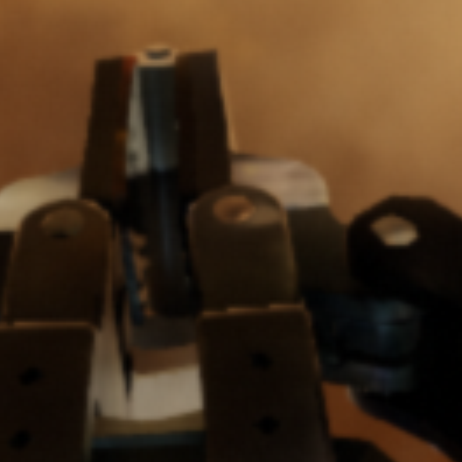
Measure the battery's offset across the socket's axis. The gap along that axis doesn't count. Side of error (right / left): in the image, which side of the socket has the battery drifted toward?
Right
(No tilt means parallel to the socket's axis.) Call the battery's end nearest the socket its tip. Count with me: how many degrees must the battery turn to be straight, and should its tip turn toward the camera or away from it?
6 degrees, toward the camera.
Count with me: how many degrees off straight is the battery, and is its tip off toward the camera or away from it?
6 degrees, away from the camera.
